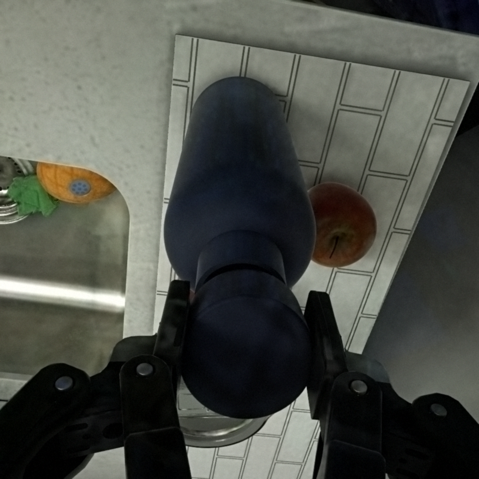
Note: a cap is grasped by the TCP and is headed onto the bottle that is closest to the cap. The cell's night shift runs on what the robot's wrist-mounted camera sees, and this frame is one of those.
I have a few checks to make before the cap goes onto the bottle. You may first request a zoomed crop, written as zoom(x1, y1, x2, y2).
zoom(140, 170, 360, 390)
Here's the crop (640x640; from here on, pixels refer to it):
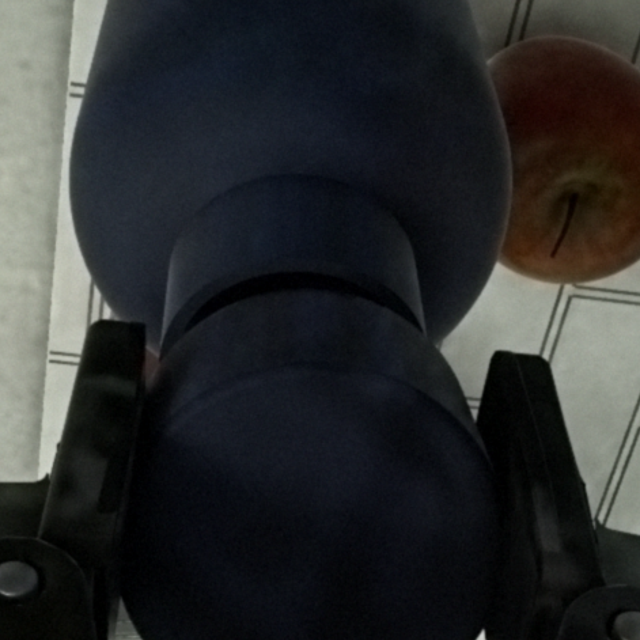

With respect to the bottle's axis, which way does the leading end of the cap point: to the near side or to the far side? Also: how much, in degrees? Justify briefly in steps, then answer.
If it were straight, the cap would be seen about 42° from end-on
It's seen about 24° from end-on
Its tail end leans 42 - 24 = 18° to the near side, so its leading end points to the far side
Answer: far side, 18°

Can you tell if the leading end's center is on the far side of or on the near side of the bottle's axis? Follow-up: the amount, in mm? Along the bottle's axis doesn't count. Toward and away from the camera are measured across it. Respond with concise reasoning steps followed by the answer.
Leading end at (302, 447), bottle at (294, 370)
Gap along the axis ≈ 14.6 mm
Pushed straight on, it lands at (300, 373)
Its miss has a component of 2.7 px to the far side
Scale that way ≈ 5.85 px/mm
Offset = 2.7 / 5.85 = 0.5 mm
Answer: far side, 0.5 mm

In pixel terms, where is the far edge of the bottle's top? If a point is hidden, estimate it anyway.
(297, 472)

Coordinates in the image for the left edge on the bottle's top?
(157, 374)

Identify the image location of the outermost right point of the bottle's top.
(431, 367)

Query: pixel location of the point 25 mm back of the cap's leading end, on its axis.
(310, 543)

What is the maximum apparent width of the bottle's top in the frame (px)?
271 px

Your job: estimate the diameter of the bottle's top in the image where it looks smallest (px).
212 px

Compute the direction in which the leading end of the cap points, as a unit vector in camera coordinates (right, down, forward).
[-0.02, -0.24, 0.97]

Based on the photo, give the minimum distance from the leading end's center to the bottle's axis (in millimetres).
1.0 mm
